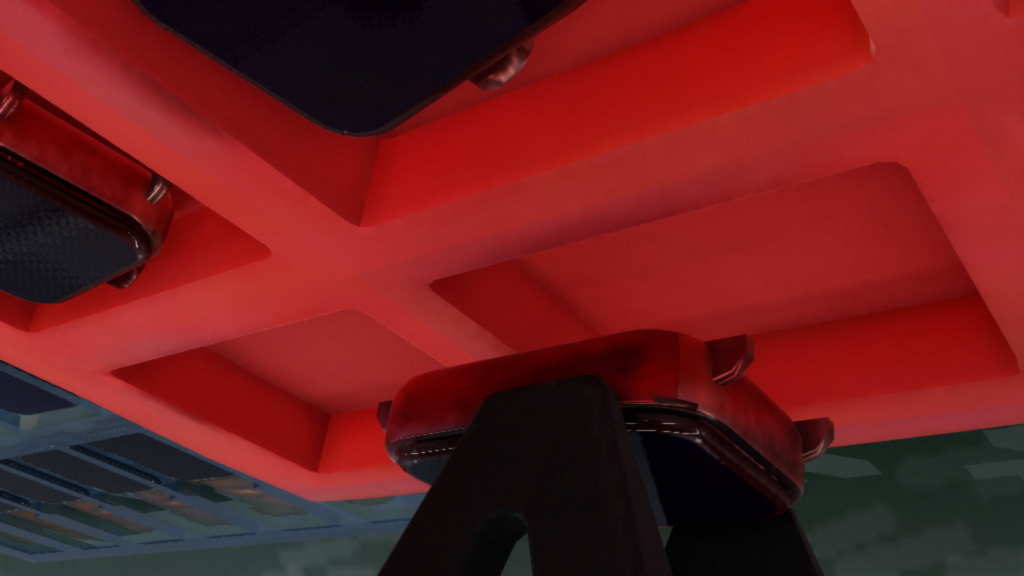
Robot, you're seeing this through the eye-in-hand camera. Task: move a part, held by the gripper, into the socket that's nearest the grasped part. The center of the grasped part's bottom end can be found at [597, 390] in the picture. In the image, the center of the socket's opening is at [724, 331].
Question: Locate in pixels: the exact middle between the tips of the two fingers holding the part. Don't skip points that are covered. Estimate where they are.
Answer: [651, 449]

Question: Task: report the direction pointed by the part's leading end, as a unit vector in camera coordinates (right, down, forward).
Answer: [0.12, -0.86, 0.49]

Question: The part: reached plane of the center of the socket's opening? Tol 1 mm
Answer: no

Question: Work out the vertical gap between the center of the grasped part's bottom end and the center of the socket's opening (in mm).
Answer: 16.1

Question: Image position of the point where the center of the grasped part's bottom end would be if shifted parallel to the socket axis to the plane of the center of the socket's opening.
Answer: [608, 278]

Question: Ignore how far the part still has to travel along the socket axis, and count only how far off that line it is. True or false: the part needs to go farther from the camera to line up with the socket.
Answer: True

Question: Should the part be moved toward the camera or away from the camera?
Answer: away from the camera

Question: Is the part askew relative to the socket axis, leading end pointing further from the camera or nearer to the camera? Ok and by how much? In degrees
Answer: 0°

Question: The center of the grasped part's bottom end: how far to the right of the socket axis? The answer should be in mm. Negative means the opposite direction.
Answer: -16.0
